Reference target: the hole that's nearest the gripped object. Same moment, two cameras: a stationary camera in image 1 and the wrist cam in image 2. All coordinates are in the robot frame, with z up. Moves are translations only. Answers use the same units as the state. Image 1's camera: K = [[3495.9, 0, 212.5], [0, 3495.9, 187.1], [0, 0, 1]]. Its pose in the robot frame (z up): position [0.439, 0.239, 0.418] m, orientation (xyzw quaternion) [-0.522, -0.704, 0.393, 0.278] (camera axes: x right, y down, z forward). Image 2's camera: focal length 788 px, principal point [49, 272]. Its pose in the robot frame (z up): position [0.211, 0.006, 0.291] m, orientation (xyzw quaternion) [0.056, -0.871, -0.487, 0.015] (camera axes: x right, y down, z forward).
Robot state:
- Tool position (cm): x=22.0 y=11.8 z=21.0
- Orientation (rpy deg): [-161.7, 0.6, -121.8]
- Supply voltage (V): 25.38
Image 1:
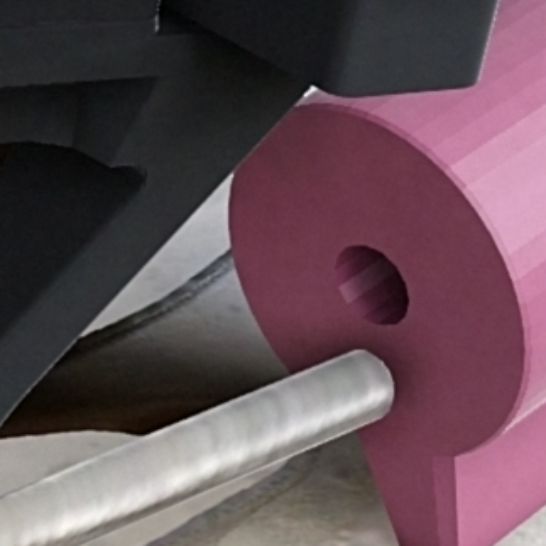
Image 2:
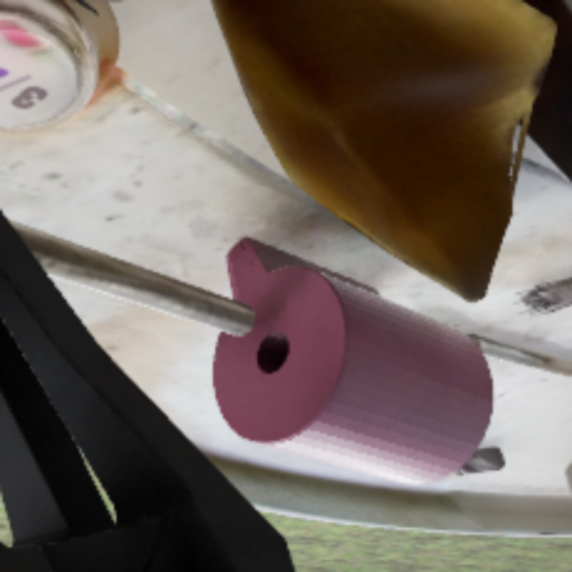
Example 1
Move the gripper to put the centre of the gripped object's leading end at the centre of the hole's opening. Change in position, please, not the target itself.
x=-0.5 y=-0.2 z=0.9
